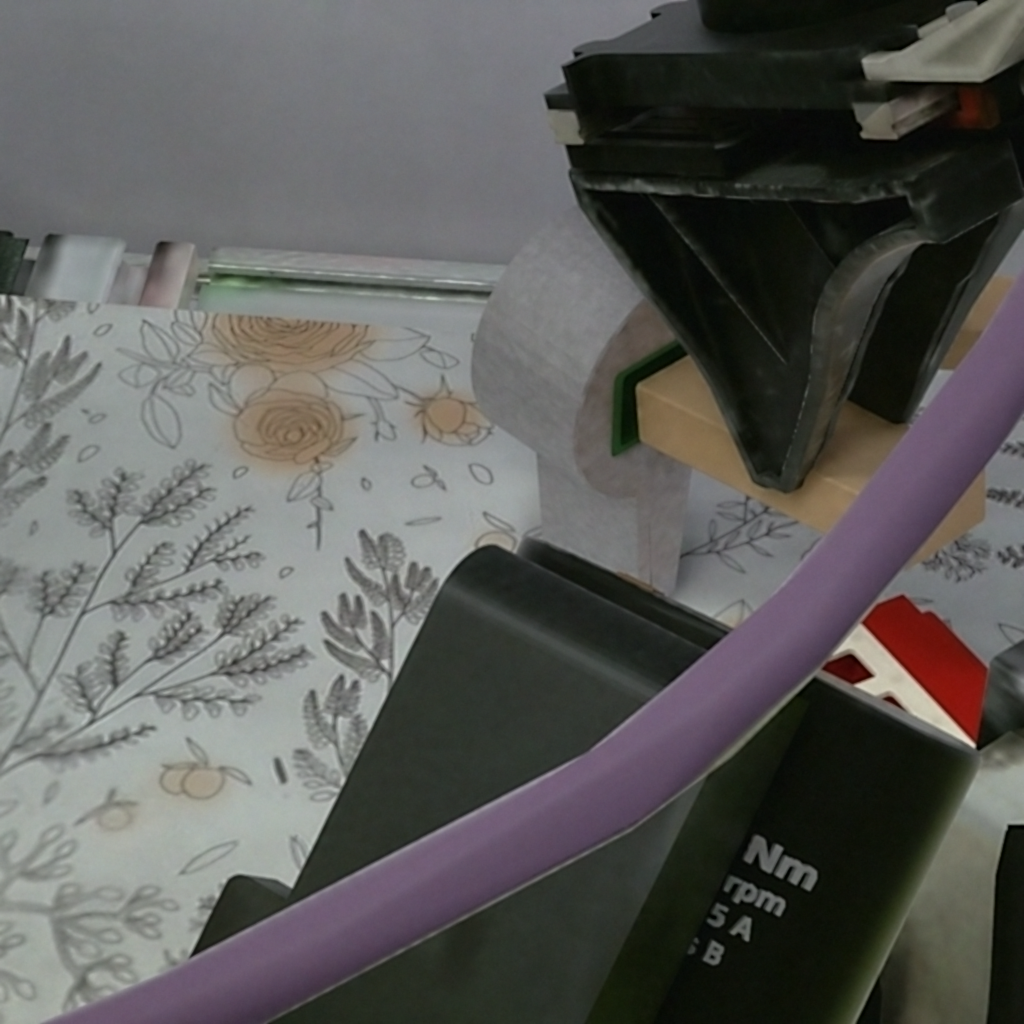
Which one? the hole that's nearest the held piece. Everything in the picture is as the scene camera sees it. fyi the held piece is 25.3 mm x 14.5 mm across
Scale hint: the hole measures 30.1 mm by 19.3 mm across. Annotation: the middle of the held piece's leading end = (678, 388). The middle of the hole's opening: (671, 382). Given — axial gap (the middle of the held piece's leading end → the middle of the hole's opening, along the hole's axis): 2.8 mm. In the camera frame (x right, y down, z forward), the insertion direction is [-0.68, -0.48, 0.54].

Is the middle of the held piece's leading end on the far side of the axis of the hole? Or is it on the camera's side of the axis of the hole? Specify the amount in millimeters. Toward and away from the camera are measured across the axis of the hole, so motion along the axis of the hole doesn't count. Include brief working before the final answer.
Leading end at (678, 388), hole at (671, 382)
Gap along the axis ≈ 2.8 mm
Pushed straight in, it lands at (669, 382)
Its miss has a component of 1.8 px towards the camera
Scale that way ≈ 2.48 px/mm
Offset = 1.8 / 2.48 = 0.7 mm
Answer: 0.7 mm to the camera's side

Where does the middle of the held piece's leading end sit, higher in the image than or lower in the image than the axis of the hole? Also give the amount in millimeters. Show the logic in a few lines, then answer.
Leading end at (678, 388), hole at (671, 382)
Gap along the axis ≈ 2.8 mm
Pushed straight in, it lands at (669, 382)
Its miss has a component of 1.3 px down in the image
Scale that way ≈ 4.7 px/mm
Offset = 1.3 / 4.7 = 0.3 mm
Answer: 0.3 mm lower

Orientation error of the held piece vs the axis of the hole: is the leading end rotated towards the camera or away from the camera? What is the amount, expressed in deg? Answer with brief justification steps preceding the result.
If it were straight, the held piece would be seen about 58° from end-on
It's seen about 51° from end-on
Its back end leans 58 - 51 = 7° towards the camera, so its leading end points away from the camera
Answer: 7° away

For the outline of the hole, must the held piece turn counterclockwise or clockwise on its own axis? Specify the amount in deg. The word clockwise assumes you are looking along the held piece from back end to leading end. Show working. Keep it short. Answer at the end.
Across its leading end, its midline runs from (676, 359) to (680, 417)
Matched to the hole, that would run from (676, 359) to (681, 417)
So it's rolled about 1° clockwise
Answer: 1° counterclockwise

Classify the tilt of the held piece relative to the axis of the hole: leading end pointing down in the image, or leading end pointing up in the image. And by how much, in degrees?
6° down
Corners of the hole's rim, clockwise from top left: (623, 376), (723, 317), (718, 388), (619, 447)
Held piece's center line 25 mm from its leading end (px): (763, 429)
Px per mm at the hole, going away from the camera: 2.5
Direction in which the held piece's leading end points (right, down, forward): [-0.66, -0.36, 0.65]
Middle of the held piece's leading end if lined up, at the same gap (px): (681, 388)
